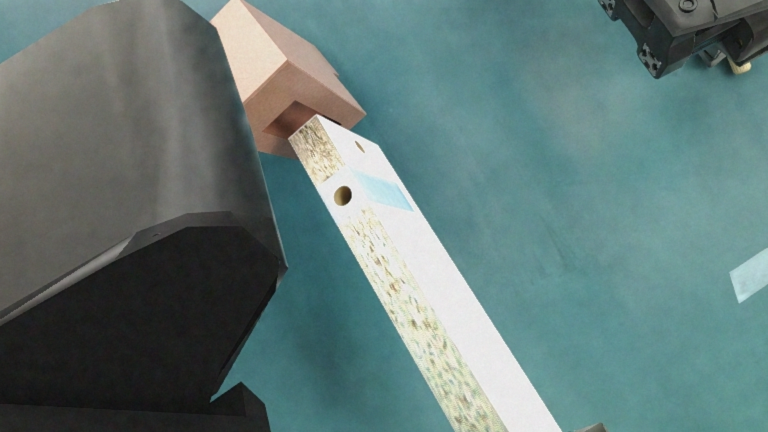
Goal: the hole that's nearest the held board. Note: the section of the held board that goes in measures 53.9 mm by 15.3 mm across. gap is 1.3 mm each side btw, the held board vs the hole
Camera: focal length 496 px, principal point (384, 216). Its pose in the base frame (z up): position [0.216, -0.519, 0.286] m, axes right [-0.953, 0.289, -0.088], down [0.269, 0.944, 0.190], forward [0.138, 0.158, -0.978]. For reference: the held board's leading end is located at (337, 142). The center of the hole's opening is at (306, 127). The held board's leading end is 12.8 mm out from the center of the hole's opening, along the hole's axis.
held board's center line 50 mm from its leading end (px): (394, 236)
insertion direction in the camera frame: [-0.62, -0.77, 0.13]
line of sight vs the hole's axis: 69°
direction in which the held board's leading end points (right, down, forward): [-0.50, -0.81, 0.31]
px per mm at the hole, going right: 2.3
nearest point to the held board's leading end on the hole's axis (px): (324, 149)
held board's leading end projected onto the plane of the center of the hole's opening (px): (319, 120)

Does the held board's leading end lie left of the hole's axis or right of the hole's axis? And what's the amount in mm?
right, 6.5 mm

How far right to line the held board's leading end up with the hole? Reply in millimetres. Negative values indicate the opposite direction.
-6.5

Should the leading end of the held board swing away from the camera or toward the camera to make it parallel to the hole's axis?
toward

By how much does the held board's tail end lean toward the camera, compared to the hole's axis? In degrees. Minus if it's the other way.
11

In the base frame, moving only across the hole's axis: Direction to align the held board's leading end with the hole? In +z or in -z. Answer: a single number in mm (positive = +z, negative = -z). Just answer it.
3.9

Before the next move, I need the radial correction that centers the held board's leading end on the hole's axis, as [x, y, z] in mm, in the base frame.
[5.7, 1.6, 3.9]

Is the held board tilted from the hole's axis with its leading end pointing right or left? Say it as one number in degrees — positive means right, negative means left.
7

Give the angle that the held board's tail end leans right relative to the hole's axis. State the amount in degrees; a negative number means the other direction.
-7

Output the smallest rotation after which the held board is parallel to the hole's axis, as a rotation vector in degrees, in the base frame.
[-10, -6, 5]

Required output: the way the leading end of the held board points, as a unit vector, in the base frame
[0.30, -0.86, -0.42]

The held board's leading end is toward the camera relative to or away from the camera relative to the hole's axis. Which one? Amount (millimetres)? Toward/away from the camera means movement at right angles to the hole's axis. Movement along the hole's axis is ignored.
away, 2.8 mm

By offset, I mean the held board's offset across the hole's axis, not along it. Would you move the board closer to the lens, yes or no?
Yes

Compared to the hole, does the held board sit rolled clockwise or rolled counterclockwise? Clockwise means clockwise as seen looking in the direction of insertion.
counterclockwise

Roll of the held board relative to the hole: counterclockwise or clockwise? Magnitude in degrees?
counterclockwise, 6°
